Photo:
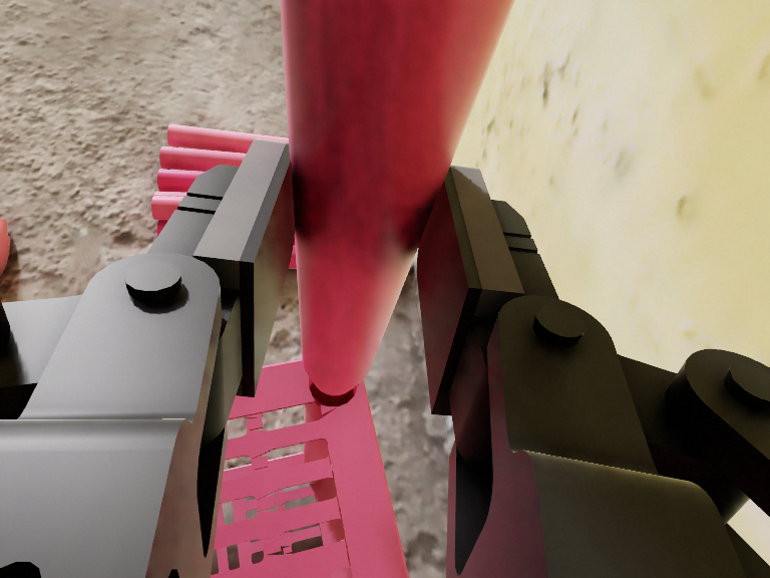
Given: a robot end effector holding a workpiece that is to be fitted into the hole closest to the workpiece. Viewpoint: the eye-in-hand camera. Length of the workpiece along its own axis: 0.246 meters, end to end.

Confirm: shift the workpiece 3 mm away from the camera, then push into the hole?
Not yet. Swing the workpiece's tail end 3° away from the camera, pivoting on its leading end. Then make that move, and guide it straight in.
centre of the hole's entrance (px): (333, 382)
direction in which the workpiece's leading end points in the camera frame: [-0.12, 0.39, 0.91]
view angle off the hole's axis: 16°
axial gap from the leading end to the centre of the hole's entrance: 23 mm
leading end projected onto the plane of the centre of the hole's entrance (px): (332, 388)
